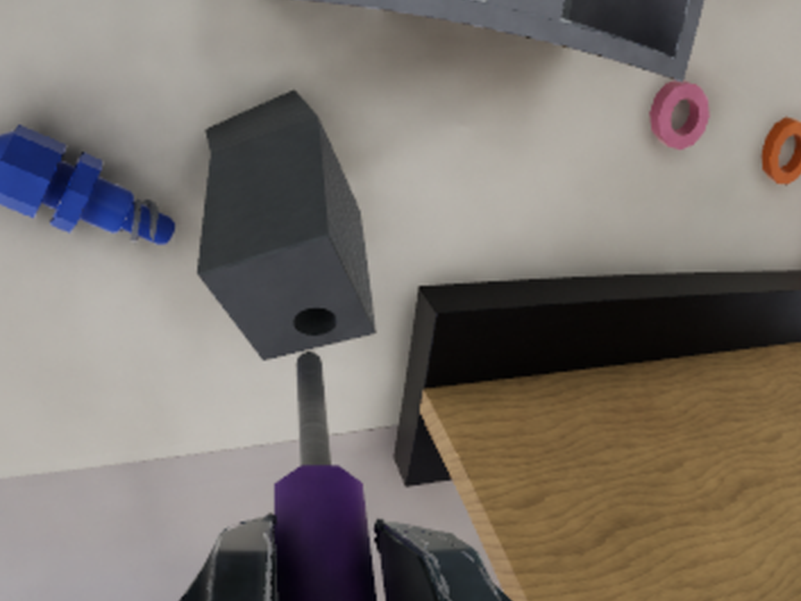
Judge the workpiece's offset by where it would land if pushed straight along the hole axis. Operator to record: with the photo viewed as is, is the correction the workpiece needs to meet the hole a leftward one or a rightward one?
Rightward

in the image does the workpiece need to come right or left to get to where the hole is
right

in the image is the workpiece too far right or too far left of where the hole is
too far left

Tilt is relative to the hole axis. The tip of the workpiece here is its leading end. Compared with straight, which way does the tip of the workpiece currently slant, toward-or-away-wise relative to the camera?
Away from the camera

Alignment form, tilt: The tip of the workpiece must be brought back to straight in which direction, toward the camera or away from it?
The tip must be brought back 18° toward the camera.
